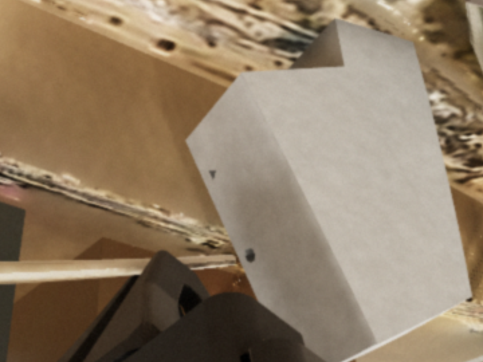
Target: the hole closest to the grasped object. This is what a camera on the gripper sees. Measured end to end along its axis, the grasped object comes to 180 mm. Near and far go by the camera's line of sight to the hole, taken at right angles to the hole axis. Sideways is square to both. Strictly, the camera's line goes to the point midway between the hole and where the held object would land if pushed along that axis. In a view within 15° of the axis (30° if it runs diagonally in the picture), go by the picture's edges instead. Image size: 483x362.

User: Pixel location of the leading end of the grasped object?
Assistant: x=233, y=259

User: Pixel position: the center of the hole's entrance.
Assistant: x=249, y=255

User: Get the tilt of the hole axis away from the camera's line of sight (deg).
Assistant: 52°

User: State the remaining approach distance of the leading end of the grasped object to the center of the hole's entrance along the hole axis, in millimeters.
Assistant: 7.3 mm

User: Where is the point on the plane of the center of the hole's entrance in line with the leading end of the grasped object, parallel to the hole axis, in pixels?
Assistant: x=250, y=255

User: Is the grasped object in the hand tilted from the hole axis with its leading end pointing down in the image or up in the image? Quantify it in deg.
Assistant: Down, 6°

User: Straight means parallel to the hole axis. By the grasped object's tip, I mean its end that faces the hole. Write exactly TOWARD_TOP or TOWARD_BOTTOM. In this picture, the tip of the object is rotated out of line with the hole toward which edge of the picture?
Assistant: TOWARD_BOTTOM

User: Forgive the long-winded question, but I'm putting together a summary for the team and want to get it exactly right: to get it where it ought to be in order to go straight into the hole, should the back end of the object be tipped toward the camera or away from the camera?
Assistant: Away

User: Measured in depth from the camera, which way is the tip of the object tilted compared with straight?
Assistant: Away from the camera

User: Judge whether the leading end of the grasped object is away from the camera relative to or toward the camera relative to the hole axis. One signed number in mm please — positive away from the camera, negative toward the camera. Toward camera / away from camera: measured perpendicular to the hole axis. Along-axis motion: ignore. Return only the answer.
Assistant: -0.4

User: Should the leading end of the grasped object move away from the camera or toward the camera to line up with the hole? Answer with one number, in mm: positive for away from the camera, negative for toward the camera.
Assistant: +0.4
